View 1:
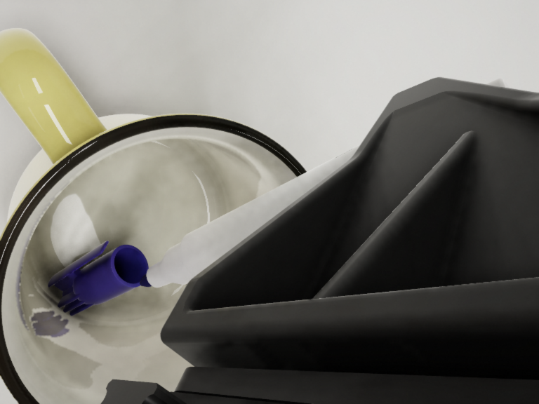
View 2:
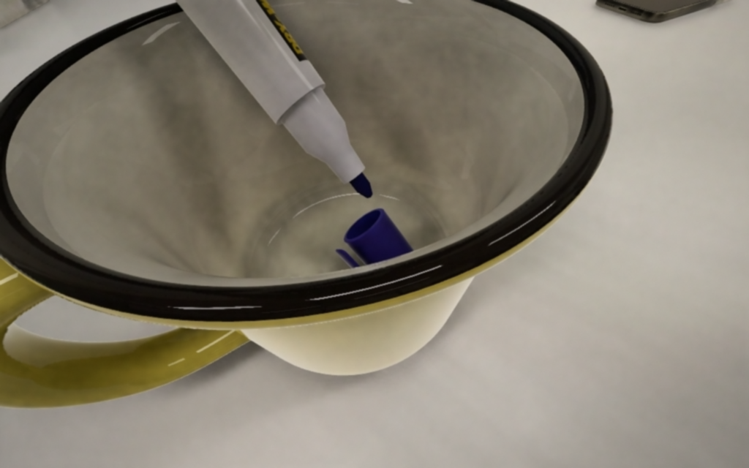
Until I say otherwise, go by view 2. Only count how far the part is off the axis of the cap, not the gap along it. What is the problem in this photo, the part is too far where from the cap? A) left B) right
B
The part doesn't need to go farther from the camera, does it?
Yes, it does.
